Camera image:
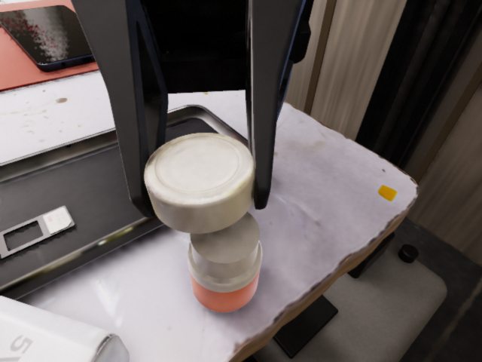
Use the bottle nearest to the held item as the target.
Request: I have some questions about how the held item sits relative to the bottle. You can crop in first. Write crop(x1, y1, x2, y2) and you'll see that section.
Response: crop(90, 100, 300, 310)
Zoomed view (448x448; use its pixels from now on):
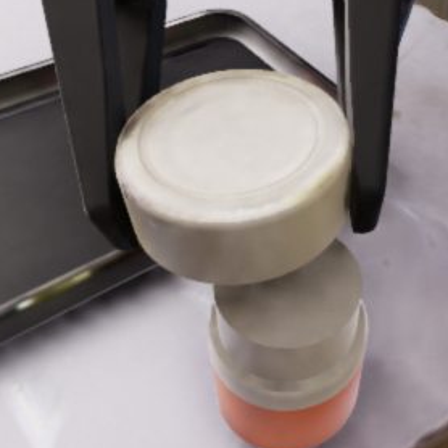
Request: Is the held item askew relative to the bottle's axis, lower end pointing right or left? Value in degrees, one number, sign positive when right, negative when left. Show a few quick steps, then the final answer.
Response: Lower end at (243, 197)
10 mm back along its center line: (236, 145)
If it were straight, that would be at (240, 145)
The difference has a component of 4.2 px left
At about 7.46 px/mm, that's 4.2 / 7.46 = 0.6 mm
Its top leans asin(0.6 / 10) = 3° that way, so its lower end points right
Answer: 3
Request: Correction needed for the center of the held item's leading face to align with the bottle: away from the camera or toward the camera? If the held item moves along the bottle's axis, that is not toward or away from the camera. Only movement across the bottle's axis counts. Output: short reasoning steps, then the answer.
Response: Lower end at (243, 197), bottle at (287, 280)
Gap along the axis ≈ 16.5 mm
Pushed straight on, it lands at (246, 269)
Its miss has a component of 13.0 px away from the camera
Scale that way ≈ 4.93 px/mm
Offset = 13.0 / 4.93 = 2.6 mm
Answer: toward
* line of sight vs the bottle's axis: 37 deg
